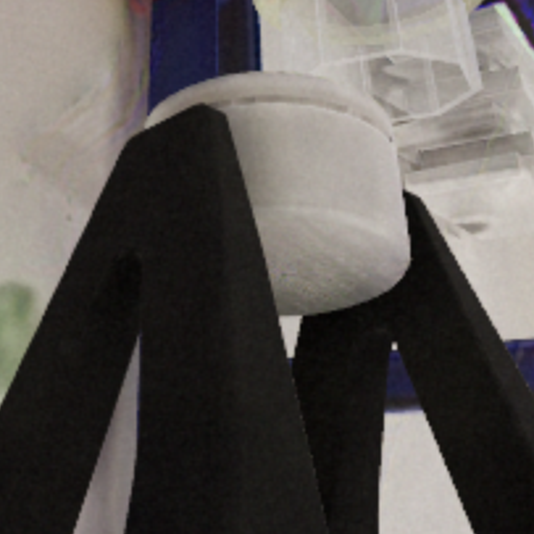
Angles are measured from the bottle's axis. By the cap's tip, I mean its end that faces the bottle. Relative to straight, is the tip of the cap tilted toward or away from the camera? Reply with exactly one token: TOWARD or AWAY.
AWAY

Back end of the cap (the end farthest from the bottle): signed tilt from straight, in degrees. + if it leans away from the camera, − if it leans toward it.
-9.3°

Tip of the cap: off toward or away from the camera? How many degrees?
Away, 9.3°

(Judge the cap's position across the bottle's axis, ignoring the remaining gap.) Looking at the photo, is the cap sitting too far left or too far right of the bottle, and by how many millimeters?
Too far left, 15 mm
